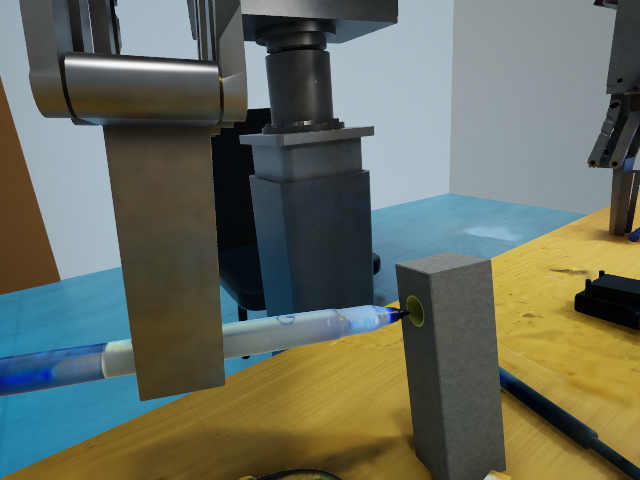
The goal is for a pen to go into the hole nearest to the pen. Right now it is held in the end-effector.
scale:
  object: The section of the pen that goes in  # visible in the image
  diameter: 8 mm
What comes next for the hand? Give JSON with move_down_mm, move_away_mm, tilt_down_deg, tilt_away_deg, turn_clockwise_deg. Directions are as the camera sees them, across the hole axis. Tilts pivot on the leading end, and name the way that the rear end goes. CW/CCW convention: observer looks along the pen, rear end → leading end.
{"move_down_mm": 0.0, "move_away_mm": 0.1, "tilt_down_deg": 5, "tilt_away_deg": 2, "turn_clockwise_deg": 0}
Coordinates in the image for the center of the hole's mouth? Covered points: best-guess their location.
x=415, y=310
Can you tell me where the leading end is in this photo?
x=411, y=311
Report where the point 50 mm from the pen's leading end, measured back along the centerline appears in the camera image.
x=271, y=334
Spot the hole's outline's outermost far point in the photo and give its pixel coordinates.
x=408, y=312
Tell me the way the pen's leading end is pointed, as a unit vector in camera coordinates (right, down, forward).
[0.95, -0.08, 0.31]
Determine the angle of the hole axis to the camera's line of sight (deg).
61.2 degrees
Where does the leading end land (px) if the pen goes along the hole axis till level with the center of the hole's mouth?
x=415, y=310
